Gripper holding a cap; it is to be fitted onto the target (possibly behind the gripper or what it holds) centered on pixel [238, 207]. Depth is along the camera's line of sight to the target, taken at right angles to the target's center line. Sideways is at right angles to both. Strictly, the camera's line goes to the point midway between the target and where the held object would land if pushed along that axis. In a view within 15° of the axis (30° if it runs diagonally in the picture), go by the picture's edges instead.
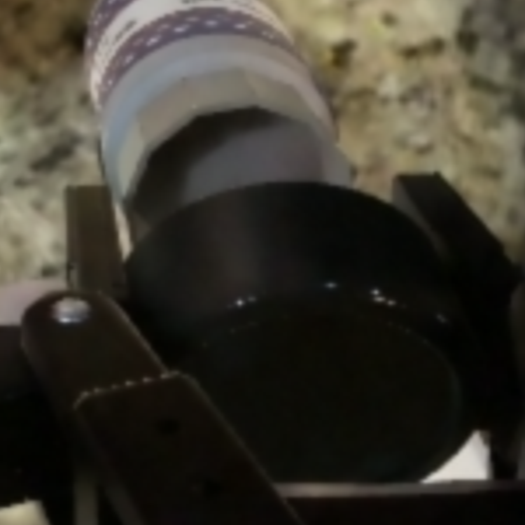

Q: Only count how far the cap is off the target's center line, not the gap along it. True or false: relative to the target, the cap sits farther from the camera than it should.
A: False
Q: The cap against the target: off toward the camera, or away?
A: toward the camera
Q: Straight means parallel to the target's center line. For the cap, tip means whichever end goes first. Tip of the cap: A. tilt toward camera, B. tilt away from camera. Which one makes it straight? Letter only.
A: B
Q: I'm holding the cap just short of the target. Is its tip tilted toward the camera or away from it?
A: Toward the camera.
